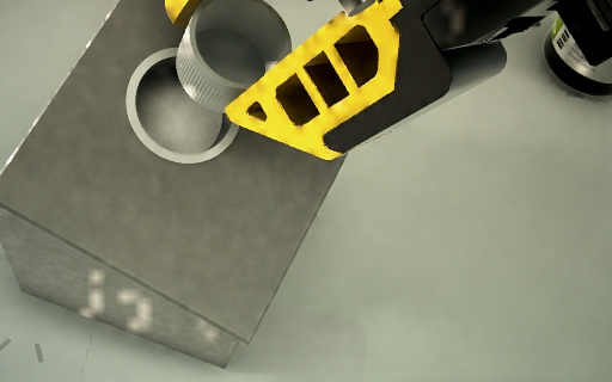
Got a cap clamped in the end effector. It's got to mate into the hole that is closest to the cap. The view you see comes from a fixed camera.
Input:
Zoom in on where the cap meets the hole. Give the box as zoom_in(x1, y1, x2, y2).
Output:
zoom_in(60, 0, 330, 270)
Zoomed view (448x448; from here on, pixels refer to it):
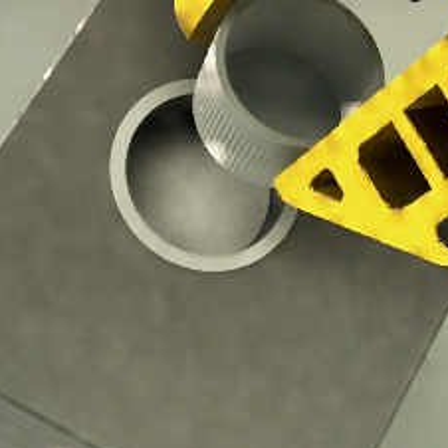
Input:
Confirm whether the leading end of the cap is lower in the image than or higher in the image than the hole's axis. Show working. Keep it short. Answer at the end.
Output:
Leading end at (270, 115), hole at (209, 174)
Gap along the axis ≈ 14.2 mm
Pushed straight in, it lands at (247, 135)
Its miss has a component of 42.3 px toward the top of the picture
Scale that way ≈ 5.46 px/mm
Offset = 42.3 / 5.46 = 7.7 mm
Final answer: Higher
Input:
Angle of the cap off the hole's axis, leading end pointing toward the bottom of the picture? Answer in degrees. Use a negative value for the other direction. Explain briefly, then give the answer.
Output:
Leading end at (270, 115)
10 mm back along its center line: (285, 91)
If it were straight, that would be at (289, 99)
The difference has a component of 8.2 px toward the top of the picture
At about 6.01 px/mm, that's 8.2 / 6.01 = 1.4 mm
Its back end leans asin(1.4 / 10) = 8° that way, so its leading end points toward the bottom of the picture
Final answer: 8
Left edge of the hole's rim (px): (125, 166)
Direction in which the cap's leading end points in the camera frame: [-0.35, 0.24, 0.91]
